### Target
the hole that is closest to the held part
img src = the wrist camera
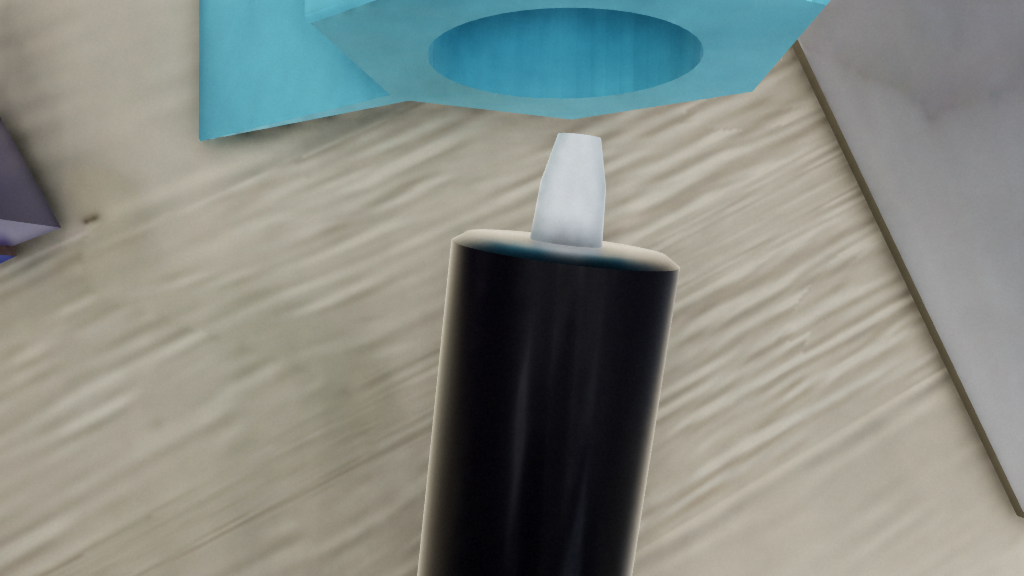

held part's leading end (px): (579, 135)
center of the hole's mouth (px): (563, 62)
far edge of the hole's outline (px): (564, 98)
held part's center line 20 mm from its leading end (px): (555, 325)
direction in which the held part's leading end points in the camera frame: [0.11, -0.98, -0.15]
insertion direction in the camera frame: [0.01, -1.00, -0.02]
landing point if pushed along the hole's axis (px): (580, 53)
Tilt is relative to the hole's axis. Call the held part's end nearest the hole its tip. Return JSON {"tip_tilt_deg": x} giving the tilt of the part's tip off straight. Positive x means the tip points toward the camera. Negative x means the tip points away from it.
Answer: {"tip_tilt_deg": 7}
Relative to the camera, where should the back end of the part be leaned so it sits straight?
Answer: Toward the camera
